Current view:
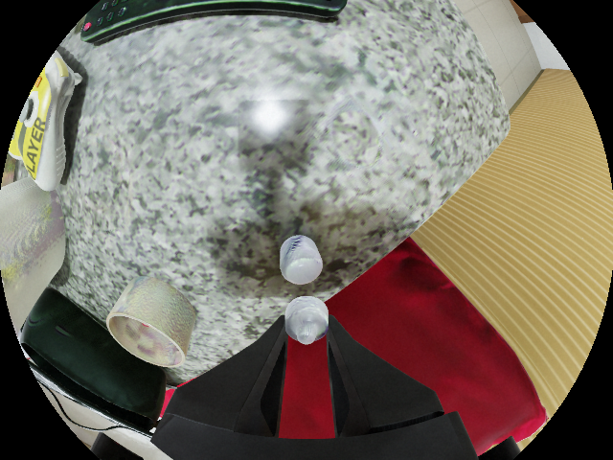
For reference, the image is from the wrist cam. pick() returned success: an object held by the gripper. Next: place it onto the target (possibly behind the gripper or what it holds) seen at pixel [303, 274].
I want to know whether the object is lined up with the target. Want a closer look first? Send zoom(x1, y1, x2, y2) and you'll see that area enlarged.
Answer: zoom(250, 260, 370, 380)
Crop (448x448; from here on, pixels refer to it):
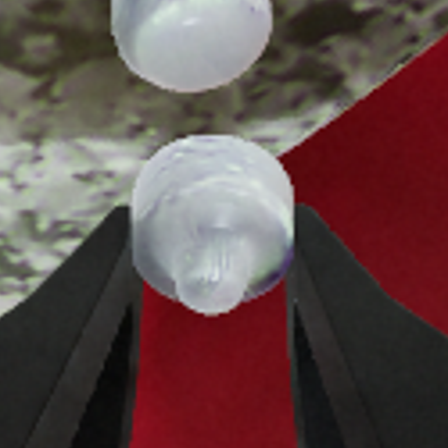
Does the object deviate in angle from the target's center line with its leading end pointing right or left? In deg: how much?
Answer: Right, 8°
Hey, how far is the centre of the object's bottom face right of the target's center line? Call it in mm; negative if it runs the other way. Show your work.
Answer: Leading end at x=213, y=194, target at x=199, y=55
Gap along the axis ≈ 32.4 mm
Pushed straight on, it lands at x=186, y=57
Its miss has a component of 13.2 px left
Scale that way ≈ 5.69 px/mm
Offset = 13.2 / 5.69 = 2.3 mm
So: -2.3
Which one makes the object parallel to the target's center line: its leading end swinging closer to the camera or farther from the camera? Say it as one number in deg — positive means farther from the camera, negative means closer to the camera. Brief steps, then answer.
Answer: Leading end at x=213, y=194
20 mm back along its center line: x=210, y=290
If it were straight, that would be at x=235, y=306
The difference has a component of 16.8 px closer to the camera
At about 4.1 px/mm, that's 16.8 / 4.1 = 4.1 mm
Its tail end leans asin(4.1 / 20) = 12° that way, so its leading end points farther from the camera
So: -12
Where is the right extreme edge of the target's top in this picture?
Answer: x=247, y=45
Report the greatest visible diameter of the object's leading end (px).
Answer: 158 px
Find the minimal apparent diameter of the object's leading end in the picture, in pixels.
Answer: 119 px
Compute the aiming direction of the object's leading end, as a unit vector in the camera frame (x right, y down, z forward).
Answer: [0.02, -0.28, 0.96]
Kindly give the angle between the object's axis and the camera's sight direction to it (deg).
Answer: 39°
